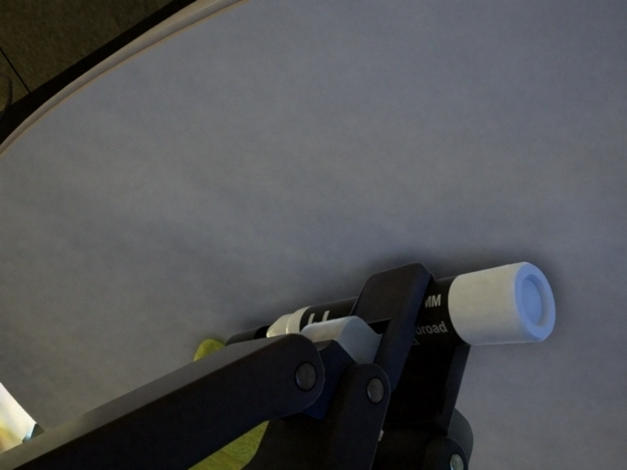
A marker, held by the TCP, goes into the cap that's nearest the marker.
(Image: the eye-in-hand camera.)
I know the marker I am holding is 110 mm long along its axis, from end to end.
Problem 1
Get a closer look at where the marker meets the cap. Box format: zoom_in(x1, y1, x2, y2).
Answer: zoom_in(210, 290, 310, 390)
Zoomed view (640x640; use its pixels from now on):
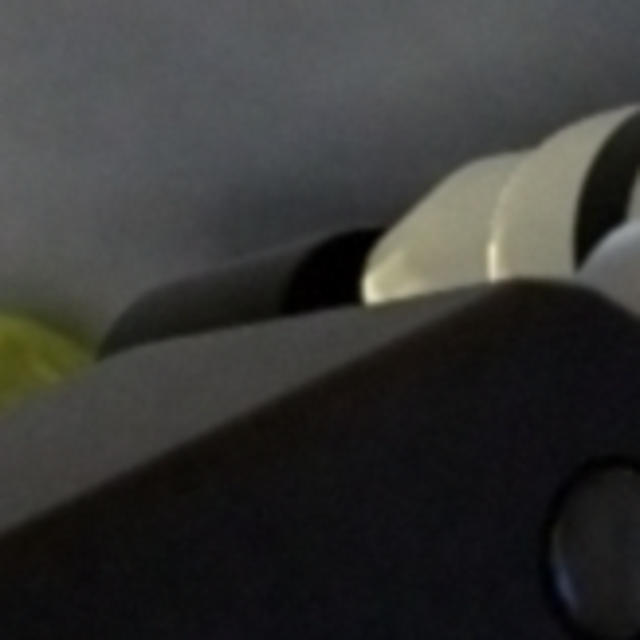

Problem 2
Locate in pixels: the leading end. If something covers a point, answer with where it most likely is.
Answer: [418, 288]

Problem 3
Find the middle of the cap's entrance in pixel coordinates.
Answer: [380, 345]

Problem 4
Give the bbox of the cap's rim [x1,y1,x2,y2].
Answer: [278, 229, 478, 464]

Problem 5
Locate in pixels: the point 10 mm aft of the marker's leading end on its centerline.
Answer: [508, 276]

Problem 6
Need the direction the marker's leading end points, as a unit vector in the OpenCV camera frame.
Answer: [-0.61, 0.23, 0.76]

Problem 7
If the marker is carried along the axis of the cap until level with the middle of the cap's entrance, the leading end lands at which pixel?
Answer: [398, 296]

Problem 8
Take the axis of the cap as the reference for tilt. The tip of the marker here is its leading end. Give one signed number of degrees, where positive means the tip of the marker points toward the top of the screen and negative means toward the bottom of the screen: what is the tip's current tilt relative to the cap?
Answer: 8

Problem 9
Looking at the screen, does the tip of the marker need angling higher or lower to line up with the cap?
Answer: Lower

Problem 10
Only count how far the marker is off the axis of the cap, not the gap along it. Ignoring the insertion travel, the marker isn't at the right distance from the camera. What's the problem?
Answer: It's too far from the camera.

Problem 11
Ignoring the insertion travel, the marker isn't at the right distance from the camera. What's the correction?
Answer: Bring it closer to the camera.

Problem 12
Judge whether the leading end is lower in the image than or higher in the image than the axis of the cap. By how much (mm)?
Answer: higher, 2 mm

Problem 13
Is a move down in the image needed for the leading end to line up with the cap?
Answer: yes

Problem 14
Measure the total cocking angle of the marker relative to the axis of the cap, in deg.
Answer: 8 degrees
